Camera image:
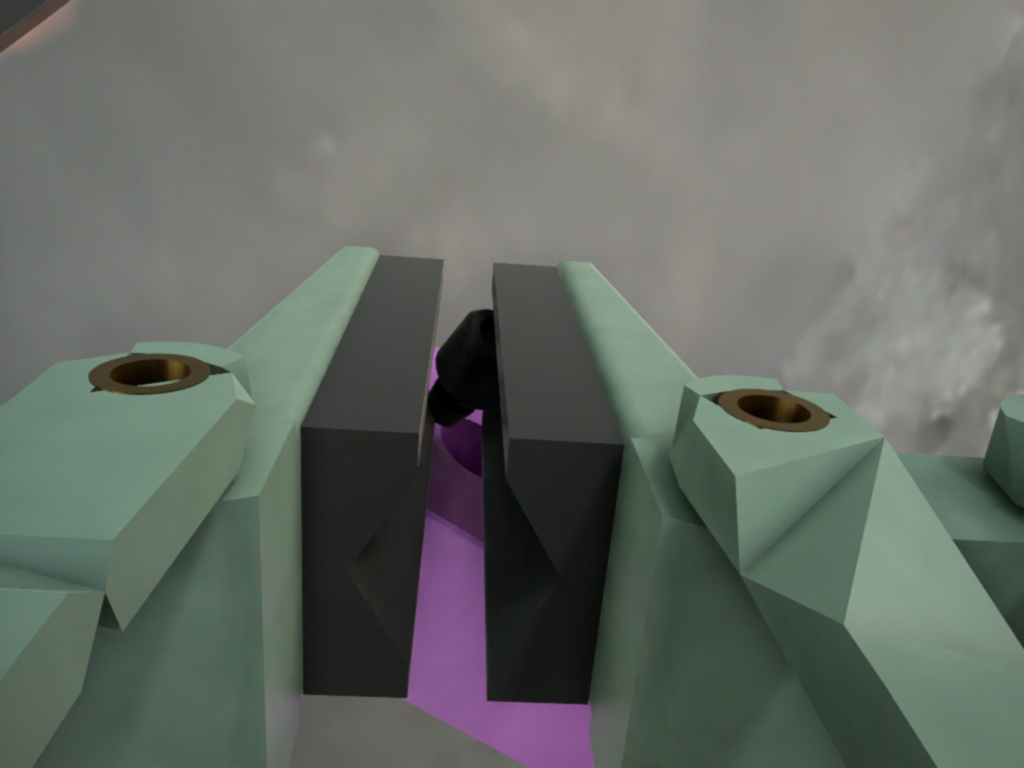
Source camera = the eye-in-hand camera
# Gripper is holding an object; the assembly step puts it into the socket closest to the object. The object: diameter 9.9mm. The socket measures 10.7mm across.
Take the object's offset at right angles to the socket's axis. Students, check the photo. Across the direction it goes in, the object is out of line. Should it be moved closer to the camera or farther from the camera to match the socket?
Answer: Farther

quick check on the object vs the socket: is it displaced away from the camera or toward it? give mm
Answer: toward the camera, 3.9 mm

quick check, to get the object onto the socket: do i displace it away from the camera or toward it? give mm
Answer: away from the camera, 3.9 mm

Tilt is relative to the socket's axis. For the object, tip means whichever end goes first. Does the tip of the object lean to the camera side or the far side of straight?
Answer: It leans to the far side, by 9.2°.

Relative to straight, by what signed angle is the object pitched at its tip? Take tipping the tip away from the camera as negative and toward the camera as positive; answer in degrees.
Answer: -9.2°

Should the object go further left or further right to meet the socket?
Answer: right
